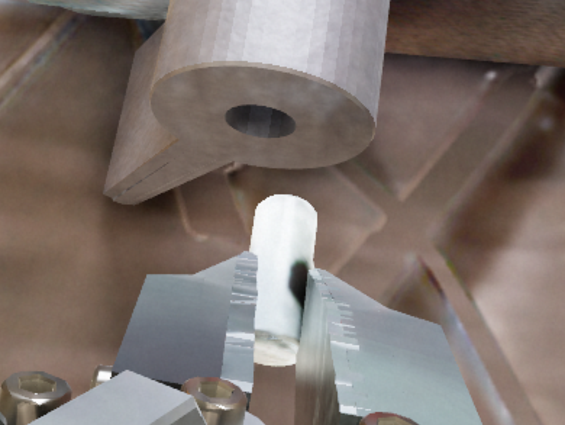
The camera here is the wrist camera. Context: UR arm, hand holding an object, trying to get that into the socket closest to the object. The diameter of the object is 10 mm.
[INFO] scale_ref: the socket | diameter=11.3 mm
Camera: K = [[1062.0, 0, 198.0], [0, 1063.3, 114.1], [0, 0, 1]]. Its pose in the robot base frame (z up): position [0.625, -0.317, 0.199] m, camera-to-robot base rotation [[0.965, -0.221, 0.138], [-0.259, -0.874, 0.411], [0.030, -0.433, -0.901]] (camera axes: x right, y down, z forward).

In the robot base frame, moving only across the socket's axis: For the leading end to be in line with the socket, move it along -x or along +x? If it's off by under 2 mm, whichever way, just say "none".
-x
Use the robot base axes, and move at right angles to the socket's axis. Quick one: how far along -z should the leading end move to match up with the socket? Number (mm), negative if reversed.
+6.6
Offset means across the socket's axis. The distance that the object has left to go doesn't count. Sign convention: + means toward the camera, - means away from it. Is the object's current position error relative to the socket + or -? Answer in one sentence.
The error is +.
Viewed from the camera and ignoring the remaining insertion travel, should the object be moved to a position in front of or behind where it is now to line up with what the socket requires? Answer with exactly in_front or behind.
behind
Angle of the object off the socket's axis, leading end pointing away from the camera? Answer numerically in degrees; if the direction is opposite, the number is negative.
+11.4
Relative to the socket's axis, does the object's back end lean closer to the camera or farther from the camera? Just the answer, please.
closer
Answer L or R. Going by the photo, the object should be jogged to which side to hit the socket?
L
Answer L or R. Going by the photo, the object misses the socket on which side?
R
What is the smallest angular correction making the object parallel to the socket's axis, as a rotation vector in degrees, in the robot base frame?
[10, -5, 0]
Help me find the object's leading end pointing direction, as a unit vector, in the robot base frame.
[0.41, 0.89, -0.20]
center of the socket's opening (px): (260, 121)
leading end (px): (287, 209)
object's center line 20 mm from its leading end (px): (270, 334)
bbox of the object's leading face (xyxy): [256, 191, 317, 225]
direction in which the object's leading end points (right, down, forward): [0.16, -0.78, 0.60]
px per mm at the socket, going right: 6.4
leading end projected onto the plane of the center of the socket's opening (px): (301, 109)
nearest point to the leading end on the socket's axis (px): (244, 218)
